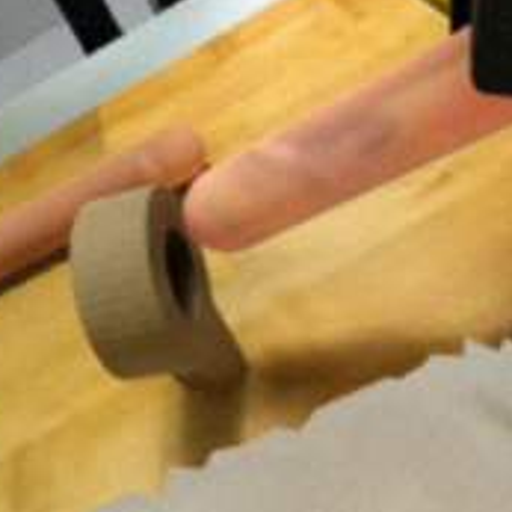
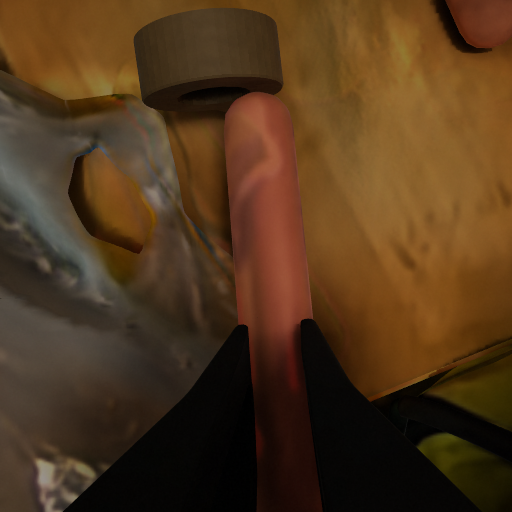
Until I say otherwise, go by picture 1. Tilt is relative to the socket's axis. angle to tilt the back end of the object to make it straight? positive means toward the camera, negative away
-11°
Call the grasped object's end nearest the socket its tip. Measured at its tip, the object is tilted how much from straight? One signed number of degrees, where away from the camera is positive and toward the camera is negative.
+11°
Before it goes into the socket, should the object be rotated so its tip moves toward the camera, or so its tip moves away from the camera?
It should be rotated so its tip moves toward the camera.
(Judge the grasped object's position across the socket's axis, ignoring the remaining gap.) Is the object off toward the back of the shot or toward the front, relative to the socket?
Toward the back
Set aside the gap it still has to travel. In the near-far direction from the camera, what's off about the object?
It's too far from the camera.
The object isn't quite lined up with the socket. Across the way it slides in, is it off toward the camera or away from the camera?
away
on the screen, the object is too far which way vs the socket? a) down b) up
b
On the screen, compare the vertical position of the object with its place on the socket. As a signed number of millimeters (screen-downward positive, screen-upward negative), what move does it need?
+9.1 mm
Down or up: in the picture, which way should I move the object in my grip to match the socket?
down
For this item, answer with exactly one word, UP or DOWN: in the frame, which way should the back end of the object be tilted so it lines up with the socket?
DOWN
